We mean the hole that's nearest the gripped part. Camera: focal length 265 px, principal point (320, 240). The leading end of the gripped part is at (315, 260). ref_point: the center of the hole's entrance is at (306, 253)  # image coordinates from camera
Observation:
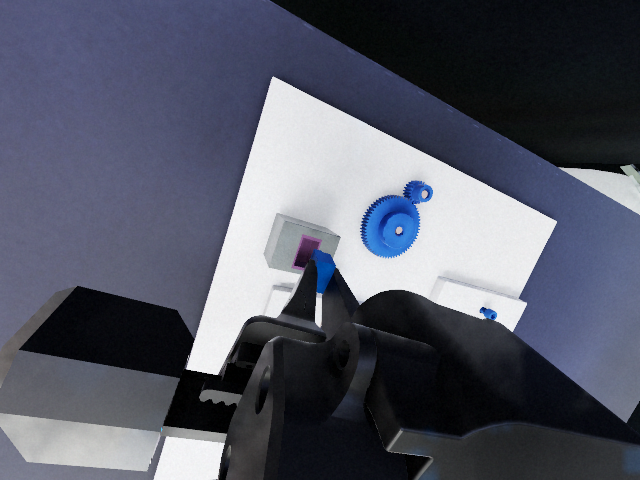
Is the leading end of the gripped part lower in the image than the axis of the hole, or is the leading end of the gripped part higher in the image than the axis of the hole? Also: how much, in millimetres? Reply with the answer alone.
higher, 1.9 mm
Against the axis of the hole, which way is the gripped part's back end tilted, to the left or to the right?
left
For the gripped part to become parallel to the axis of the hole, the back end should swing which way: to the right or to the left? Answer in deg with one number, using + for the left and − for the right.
-9
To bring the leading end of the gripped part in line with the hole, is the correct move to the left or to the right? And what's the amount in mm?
left, 0.3 mm
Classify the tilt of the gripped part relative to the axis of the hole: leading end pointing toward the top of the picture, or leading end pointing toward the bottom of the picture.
up
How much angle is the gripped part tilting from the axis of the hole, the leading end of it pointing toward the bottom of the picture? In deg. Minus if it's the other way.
-4
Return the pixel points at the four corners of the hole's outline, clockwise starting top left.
(303, 237), (320, 242), (310, 269), (293, 265)
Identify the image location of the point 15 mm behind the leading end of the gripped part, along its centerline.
(318, 270)
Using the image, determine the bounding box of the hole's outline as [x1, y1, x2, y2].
[293, 237, 320, 269]
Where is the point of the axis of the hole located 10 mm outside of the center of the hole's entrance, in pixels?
(310, 258)
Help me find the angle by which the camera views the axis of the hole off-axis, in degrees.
25°
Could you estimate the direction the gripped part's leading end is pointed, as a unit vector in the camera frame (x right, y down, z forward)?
[-0.16, -0.35, 0.92]
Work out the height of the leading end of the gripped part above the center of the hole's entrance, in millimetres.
20.6 mm
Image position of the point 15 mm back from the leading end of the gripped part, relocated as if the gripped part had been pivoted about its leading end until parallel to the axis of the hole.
(322, 268)
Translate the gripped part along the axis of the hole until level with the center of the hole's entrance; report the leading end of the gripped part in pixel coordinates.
(307, 251)
